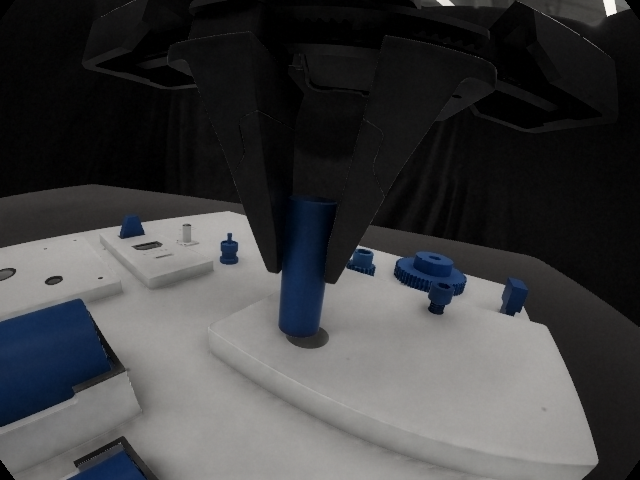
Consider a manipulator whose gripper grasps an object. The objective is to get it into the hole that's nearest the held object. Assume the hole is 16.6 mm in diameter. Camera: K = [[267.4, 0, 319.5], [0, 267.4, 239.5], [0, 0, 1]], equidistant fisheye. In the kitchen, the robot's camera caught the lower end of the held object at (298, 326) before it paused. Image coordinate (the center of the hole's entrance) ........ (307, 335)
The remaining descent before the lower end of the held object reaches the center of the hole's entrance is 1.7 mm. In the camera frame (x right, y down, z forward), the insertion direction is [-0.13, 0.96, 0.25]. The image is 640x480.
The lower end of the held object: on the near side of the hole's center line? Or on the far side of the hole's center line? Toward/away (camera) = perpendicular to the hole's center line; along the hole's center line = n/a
far side
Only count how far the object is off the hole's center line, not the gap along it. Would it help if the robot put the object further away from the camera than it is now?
No
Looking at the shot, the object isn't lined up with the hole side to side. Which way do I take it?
Right
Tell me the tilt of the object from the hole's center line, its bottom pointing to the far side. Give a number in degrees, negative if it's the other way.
1
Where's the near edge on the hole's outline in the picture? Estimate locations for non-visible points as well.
(306, 348)
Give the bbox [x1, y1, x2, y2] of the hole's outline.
[285, 323, 328, 348]
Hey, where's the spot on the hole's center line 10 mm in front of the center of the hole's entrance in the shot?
(310, 313)
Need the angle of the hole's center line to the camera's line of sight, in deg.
55
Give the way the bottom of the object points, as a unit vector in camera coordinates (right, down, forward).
[-0.12, 0.96, 0.27]
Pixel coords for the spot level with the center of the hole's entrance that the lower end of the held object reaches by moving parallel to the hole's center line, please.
(298, 330)
